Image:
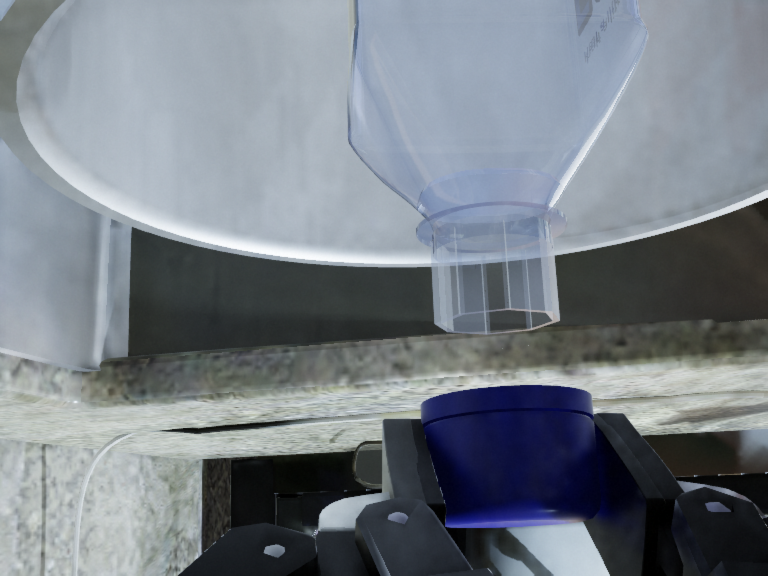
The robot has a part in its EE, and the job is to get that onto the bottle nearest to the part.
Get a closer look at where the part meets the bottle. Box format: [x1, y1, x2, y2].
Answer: [220, 156, 640, 576]
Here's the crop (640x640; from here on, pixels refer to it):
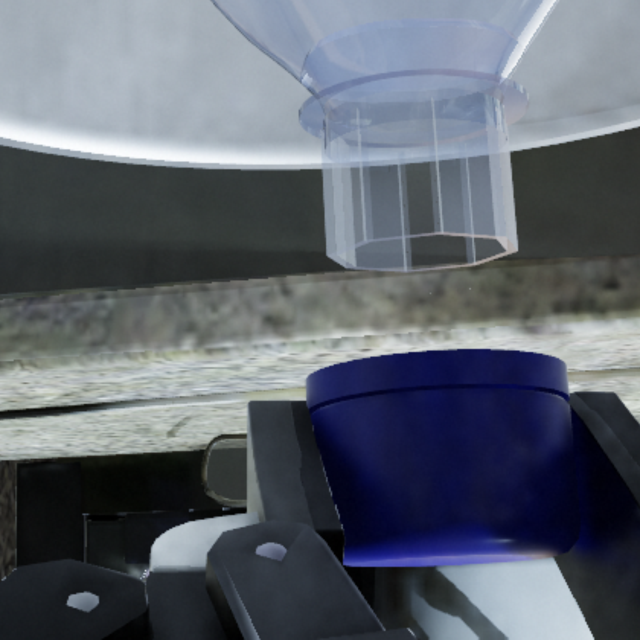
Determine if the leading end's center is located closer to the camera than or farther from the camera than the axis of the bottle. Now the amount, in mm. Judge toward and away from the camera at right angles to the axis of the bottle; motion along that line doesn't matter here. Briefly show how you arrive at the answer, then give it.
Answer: Leading end at (434, 375), bottle at (422, 254)
Gap along the axis ≈ 18.4 mm
Pushed straight on, it lands at (424, 228)
Its miss has a component of 25.2 px closer to the camera
Scale that way ≈ 1.64 px/mm
Offset = 25.2 / 1.64 = 15.4 mm
Answer: 15.4 mm closer
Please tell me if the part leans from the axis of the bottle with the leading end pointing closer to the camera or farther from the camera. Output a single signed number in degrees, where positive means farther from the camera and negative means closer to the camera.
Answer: 3
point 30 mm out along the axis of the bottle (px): (437, 478)
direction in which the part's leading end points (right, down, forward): [-0.03, -0.95, 0.31]
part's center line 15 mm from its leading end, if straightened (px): (442, 500)
